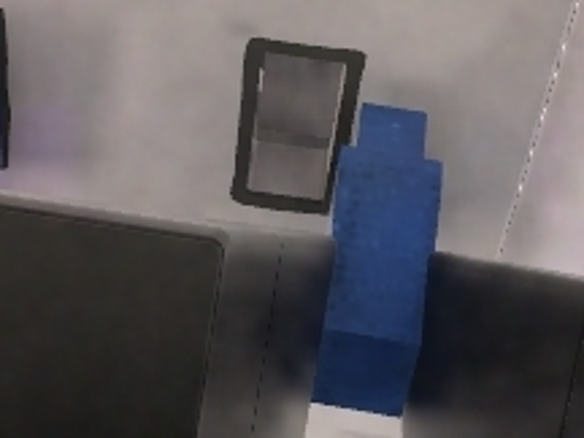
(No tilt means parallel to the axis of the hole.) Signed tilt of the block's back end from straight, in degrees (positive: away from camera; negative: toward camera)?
-5°
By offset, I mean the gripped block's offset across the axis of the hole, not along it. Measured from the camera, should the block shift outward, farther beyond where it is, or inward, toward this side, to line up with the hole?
Inward
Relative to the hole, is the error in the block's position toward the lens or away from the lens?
Away from the lens
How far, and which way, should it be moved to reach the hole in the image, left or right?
9 mm left
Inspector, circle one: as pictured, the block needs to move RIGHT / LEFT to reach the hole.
Left
